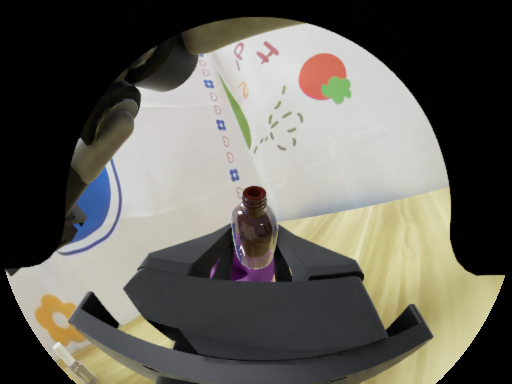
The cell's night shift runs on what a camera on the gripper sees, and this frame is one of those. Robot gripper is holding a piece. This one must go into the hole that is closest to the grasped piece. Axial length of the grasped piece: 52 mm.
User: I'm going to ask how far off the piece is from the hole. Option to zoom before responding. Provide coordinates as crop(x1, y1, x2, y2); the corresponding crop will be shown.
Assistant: crop(180, 170, 320, 310)
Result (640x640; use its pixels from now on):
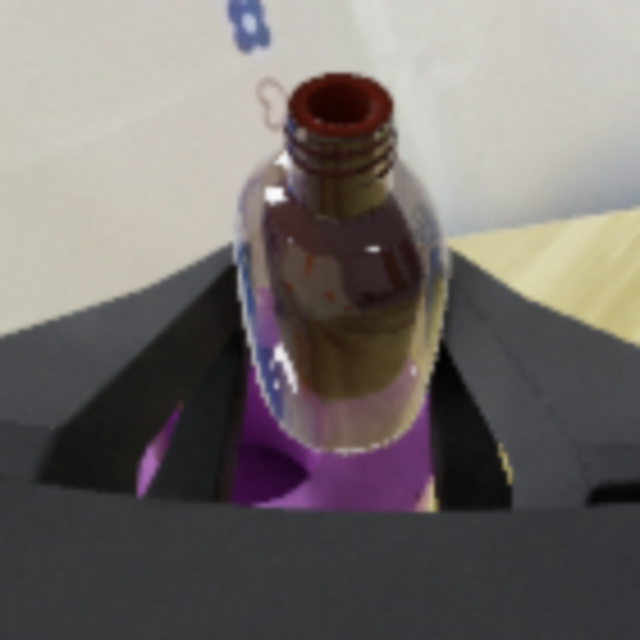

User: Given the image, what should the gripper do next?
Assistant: Tilt the piece's tail end 8° farther from the camera, pivoting on its leading end. Shift the piece 17 mm left and 2 mm farther from the camera. Then push it straight in.
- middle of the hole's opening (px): (234, 418)
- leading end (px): (338, 370)
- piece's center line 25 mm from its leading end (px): (339, 265)
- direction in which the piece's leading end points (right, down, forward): [-0.01, 0.79, 0.61]
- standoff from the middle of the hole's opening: 13 mm
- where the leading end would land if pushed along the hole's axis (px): (338, 422)
